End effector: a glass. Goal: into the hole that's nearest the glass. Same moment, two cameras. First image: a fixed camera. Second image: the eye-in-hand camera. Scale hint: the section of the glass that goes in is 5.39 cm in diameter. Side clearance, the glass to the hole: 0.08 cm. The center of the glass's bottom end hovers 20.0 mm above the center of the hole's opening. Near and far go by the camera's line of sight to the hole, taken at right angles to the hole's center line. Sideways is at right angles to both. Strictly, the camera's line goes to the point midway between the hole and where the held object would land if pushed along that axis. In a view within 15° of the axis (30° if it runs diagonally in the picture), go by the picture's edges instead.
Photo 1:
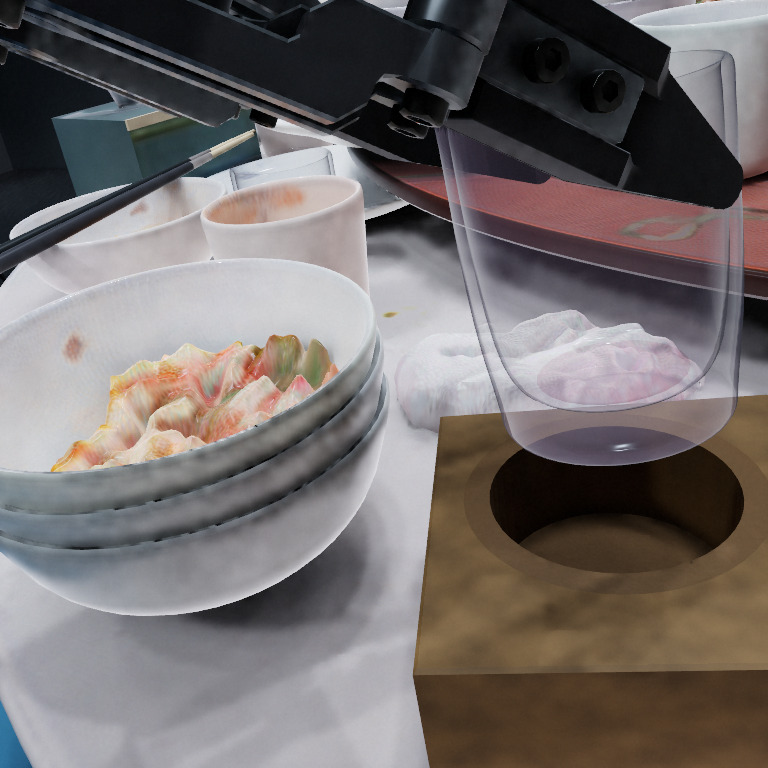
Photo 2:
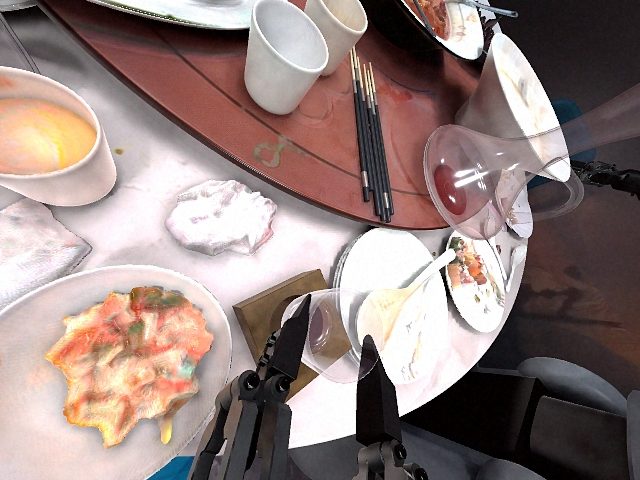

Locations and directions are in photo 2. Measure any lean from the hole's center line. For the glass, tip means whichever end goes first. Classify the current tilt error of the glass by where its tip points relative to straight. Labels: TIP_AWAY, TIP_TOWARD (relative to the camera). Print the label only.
TIP_AWAY
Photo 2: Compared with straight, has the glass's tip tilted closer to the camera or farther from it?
Farther from the camera.
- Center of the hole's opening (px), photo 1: (611, 490)
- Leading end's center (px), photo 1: (616, 409)
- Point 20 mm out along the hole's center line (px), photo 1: (609, 415)
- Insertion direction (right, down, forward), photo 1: [0.15, 0.87, 0.47]
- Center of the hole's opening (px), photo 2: (298, 324)
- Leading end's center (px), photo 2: (307, 323)
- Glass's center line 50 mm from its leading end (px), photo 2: (333, 329)
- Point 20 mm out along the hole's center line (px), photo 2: (307, 327)
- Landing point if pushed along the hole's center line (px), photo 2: (298, 321)
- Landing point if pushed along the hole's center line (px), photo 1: (617, 484)
